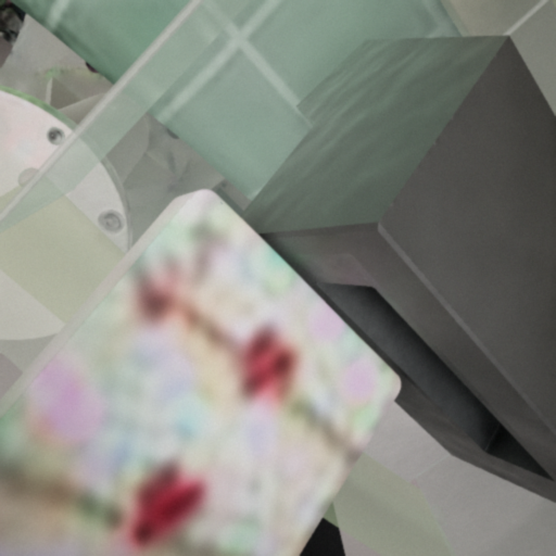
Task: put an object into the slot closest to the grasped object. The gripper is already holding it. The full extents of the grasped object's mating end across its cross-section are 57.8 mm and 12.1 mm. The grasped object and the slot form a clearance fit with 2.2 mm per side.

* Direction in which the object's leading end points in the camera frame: [0.58, -0.77, 0.25]
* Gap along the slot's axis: 0.0006 m
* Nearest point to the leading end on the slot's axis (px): (439, 389)
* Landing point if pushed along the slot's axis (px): (303, 287)
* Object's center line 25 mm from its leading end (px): (223, 398)
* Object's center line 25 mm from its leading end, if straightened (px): (223, 398)
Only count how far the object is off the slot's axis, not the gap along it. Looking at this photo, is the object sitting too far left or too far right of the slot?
It's sitting too far left.
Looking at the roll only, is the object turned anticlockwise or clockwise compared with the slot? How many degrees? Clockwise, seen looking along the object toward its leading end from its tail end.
1 degree clockwise
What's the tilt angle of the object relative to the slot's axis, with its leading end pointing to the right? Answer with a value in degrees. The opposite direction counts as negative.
0
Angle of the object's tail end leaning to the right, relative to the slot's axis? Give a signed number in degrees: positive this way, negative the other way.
0
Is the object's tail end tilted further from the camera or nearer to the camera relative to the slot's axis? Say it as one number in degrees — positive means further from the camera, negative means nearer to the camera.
1
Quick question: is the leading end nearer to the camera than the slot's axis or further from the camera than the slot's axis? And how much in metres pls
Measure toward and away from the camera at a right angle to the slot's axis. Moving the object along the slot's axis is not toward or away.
0.0060 m nearer
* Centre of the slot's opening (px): (441, 387)
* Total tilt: 1 degree
